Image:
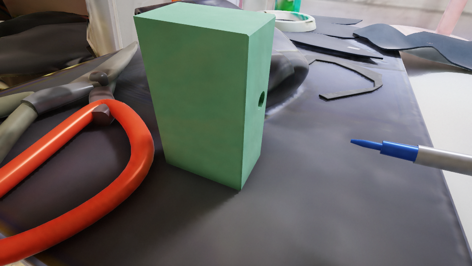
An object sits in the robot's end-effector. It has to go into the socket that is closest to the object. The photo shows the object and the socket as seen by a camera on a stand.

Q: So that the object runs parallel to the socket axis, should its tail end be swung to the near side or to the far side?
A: far side

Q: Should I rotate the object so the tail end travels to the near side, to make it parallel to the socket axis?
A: no

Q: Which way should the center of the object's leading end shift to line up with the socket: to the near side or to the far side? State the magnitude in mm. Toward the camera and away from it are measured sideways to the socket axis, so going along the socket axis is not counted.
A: 2.1 mm to the far side

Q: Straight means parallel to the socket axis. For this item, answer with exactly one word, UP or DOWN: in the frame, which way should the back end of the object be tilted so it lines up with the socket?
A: DOWN

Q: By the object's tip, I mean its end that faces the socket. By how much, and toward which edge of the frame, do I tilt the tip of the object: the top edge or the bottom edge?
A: 4.1° toward the top edge

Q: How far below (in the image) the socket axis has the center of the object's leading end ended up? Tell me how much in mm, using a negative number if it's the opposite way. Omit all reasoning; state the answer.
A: 5.9
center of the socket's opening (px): (261, 100)
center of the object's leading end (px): (350, 140)
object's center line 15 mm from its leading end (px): (403, 151)
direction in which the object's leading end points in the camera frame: [-0.87, -0.21, 0.45]
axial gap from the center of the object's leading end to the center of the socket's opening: 33.6 mm
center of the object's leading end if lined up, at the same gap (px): (355, 123)
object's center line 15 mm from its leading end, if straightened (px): (401, 154)
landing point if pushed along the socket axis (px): (256, 115)
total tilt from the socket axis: 9.1°
